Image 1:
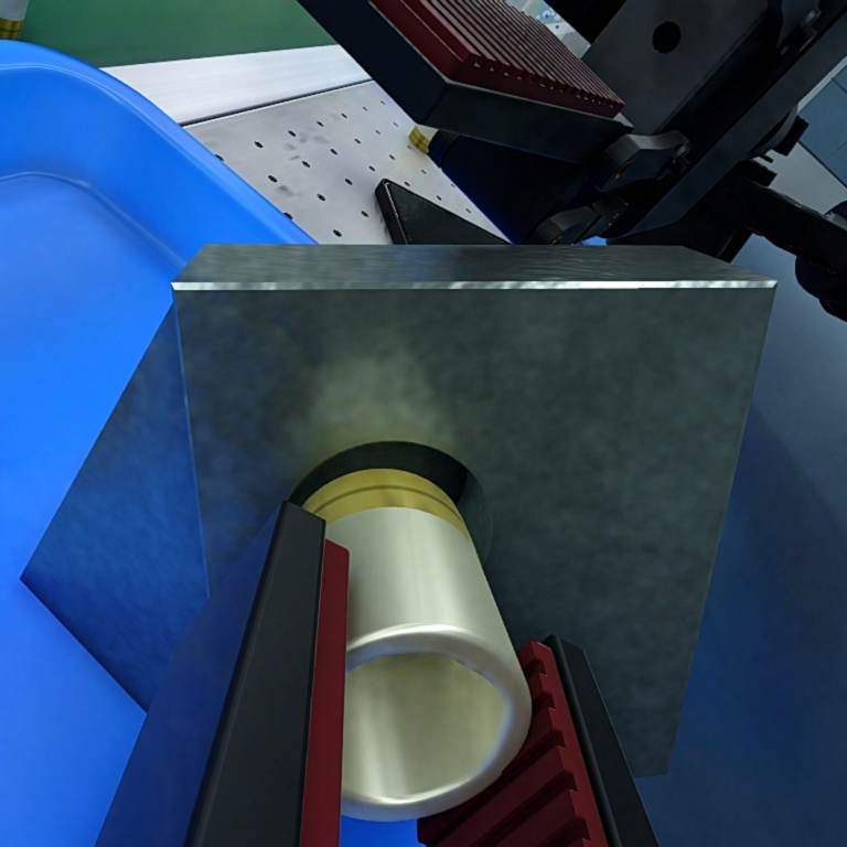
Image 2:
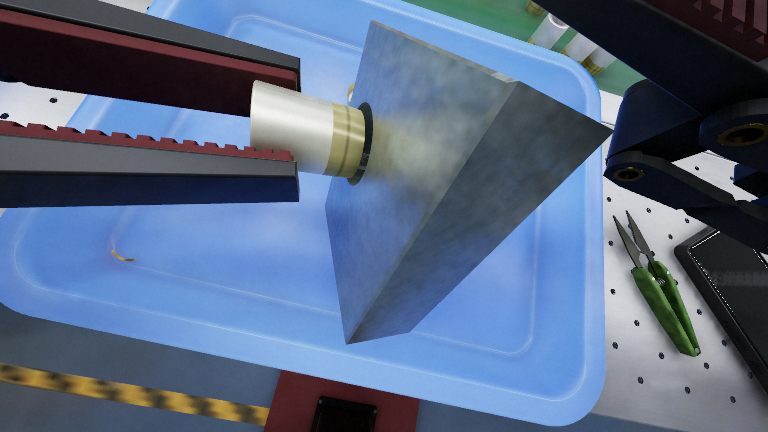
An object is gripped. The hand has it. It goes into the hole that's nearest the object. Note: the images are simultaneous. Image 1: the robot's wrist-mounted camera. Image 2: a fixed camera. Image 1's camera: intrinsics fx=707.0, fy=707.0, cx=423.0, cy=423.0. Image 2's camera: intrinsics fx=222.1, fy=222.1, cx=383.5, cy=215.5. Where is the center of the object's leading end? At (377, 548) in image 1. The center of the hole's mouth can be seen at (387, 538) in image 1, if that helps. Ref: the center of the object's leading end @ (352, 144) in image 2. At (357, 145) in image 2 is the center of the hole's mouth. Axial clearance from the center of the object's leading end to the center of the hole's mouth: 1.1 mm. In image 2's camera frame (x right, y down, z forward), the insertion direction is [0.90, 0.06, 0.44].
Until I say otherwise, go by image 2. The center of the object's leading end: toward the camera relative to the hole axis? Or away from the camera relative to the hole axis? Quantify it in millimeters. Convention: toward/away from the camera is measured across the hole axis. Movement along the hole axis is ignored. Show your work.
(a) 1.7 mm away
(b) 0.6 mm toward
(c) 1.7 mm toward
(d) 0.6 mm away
Image 2: leading end at (352, 144), hole at (357, 145)
Image 1: leading end at (377, 548), hole at (387, 538)
Let g be the gap along the axis, d the offset away from image 2's camera, and s the offset downward in image 2
s ≈ 0.0 mm
In image 2 it looks 1.5 mm out along the axis: 0.96 g + 0.29 d = 1.5
In image 1 it looks -1.6 mm across the axis (right is positive): -0.96 d + 0.28 s = -1.6
Solving: g = 1.1 mm, d = 1.7 mm
Answer: a
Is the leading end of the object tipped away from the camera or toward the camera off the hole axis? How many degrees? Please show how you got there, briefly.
If it were straight, the object would be seen about 74° from end-on
It's seen about 73° from end-on
Its back end leans 74 - 73 = 1° toward the camera, so its leading end points away from the camera
Answer: Away, 1 deg
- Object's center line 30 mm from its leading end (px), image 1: (407, 733)
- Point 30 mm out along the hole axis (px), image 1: (416, 717)
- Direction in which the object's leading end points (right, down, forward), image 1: [-0.15, -0.39, 0.91]
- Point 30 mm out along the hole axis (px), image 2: (257, 124)
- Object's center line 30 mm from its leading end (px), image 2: (253, 124)
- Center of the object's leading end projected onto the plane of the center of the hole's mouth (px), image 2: (355, 145)
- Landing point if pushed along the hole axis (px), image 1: (376, 543)
